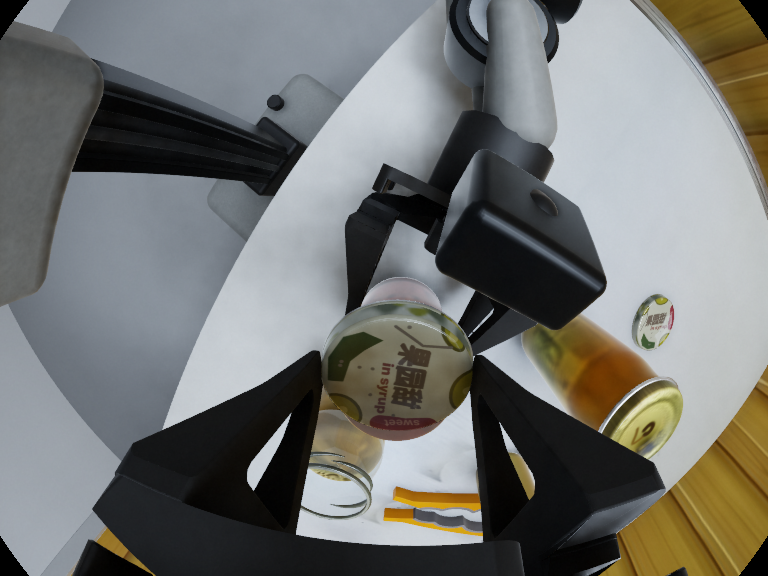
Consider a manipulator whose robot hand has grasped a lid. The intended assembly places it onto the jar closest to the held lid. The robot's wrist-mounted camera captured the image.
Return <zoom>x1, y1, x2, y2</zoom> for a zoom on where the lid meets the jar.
<zoom>240, 250, 560, 570</zoom>
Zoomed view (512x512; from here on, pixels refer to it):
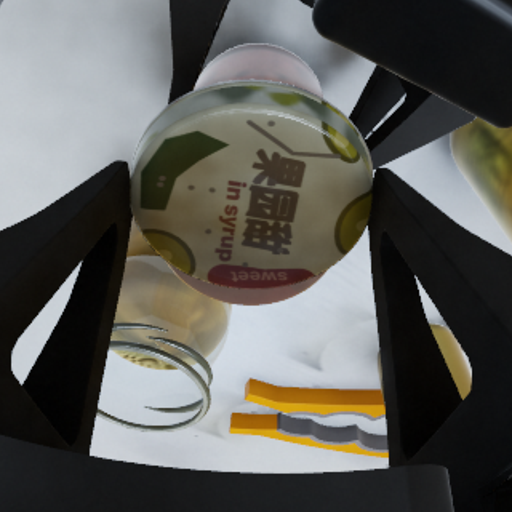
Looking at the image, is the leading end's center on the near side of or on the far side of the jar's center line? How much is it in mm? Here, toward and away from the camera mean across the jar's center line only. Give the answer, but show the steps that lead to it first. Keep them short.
Leading end at (251, 186), jar at (247, 243)
Gap along the axis ≈ 8.4 mm
Pushed straight on, it lands at (252, 170)
Its miss has a component of 73.2 px to the near side
Scale that way ≈ 3.15 px/mm
Offset = 73.2 / 3.15 = 23.2 mm
=> Near side, 23.2 mm
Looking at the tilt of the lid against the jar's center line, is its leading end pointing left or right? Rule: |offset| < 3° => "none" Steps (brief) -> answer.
Leading end at (251, 186)
10 mm back along its center line: (250, 213)
If it were straight, that would be at (250, 207)
The difference has a component of 0.6 px right
At about 4.44 px/mm, that's 0.6 / 4.44 = 0.1 mm
Its rear end leans asin(0.1 / 10) = 1° that way, so its leading end points left
=> none
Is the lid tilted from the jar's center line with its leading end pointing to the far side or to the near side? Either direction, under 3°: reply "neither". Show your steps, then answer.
If it were straight, the lid would be seen about 29° from end-on
It's seen about 38° from end-on
Its rear end leans 38 - 29 = 9° to the far side, so its leading end points to the near side
=> Near side
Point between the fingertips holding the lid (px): (250, 187)
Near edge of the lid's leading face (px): (258, 77)
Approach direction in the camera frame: [0.07, -0.25, 0.96]
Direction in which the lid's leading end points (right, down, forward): [0.06, -0.40, 0.91]
